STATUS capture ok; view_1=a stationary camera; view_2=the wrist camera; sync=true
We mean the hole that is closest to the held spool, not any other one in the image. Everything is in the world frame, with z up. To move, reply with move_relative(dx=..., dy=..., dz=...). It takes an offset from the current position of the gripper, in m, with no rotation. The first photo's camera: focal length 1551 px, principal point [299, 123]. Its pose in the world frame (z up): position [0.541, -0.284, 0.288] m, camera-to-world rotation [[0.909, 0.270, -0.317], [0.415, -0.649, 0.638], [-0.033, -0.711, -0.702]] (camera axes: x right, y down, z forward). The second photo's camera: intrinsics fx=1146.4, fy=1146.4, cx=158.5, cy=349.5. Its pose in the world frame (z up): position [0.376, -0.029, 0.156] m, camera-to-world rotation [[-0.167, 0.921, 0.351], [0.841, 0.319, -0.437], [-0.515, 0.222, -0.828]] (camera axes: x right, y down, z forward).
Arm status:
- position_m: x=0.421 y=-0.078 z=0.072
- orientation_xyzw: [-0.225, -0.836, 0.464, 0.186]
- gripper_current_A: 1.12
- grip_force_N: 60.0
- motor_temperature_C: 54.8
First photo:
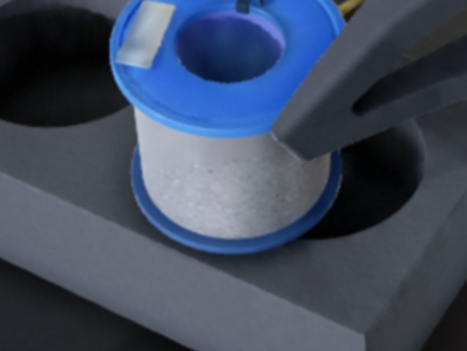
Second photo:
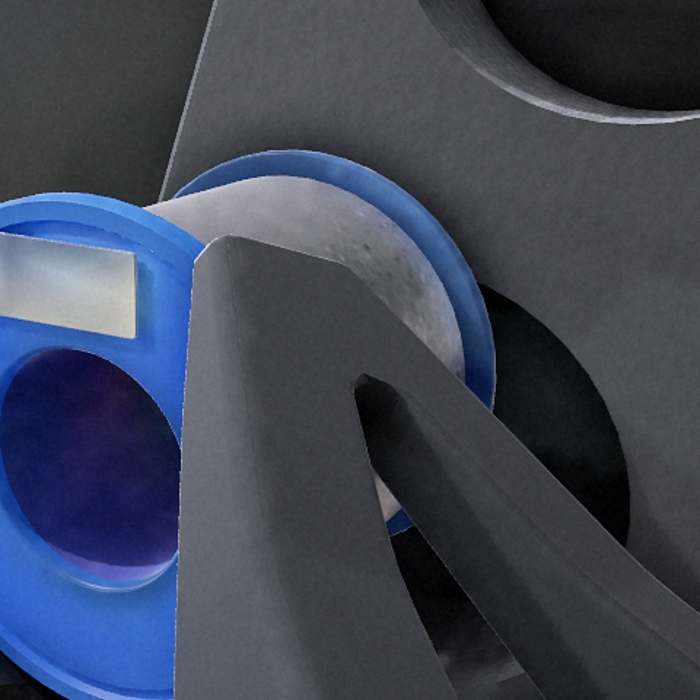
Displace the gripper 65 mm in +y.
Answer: move_relative(dx=0.000, dy=0.065, dz=0.000)
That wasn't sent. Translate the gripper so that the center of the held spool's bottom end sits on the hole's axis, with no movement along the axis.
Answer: move_relative(dx=0.012, dy=0.014, dz=0.000)
